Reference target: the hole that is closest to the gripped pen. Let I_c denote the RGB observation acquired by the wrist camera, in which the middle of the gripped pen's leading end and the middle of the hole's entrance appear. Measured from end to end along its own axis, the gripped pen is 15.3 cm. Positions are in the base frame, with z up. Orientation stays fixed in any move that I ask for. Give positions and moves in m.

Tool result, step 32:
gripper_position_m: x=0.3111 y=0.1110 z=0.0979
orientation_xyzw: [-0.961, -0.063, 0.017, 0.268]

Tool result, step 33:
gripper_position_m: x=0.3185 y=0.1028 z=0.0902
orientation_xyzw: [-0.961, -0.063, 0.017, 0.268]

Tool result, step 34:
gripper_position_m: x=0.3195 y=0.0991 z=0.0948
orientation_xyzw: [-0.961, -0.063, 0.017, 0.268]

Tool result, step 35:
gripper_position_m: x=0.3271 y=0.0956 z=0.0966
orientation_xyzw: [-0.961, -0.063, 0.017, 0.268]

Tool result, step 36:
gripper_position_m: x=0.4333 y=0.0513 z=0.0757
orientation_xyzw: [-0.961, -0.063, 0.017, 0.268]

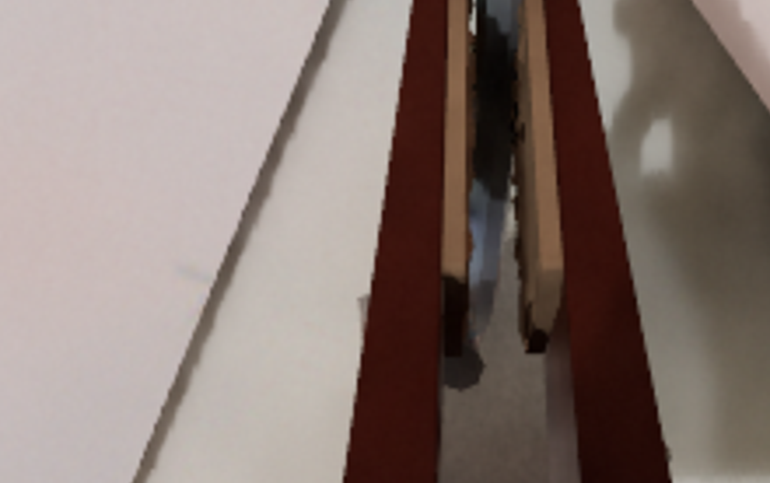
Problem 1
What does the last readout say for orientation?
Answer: [-0.961, -0.063, 0.017, 0.268]
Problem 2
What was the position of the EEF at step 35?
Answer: x=0.3271 y=0.0956 z=0.0966
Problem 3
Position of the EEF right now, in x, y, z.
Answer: x=0.4333 y=0.0513 z=0.0757
